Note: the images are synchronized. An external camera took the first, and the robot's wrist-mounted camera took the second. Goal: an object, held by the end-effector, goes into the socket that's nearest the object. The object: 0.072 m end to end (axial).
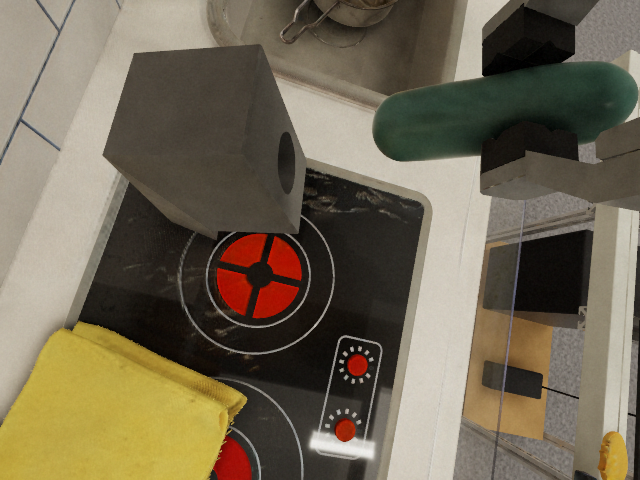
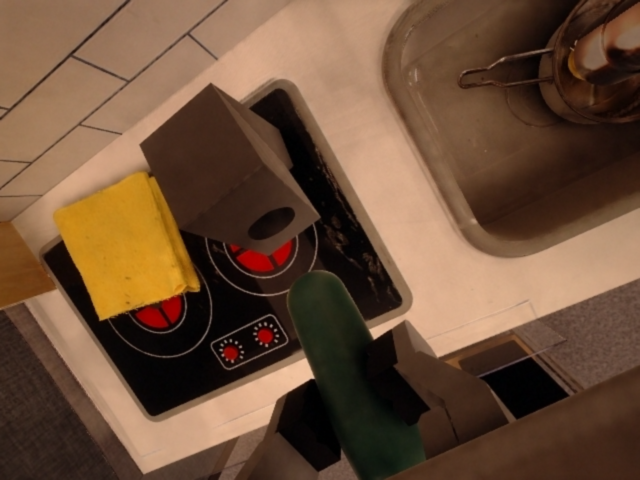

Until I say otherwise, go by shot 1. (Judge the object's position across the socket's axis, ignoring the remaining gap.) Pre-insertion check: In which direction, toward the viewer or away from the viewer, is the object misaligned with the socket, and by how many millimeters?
Toward the viewer, 10 mm
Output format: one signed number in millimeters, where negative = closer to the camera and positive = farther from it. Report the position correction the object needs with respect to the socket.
10
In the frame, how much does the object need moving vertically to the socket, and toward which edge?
11 mm, toward the bottom edge
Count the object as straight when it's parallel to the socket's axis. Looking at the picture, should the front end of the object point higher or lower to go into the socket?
higher
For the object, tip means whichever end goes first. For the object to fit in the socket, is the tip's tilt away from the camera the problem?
Yes
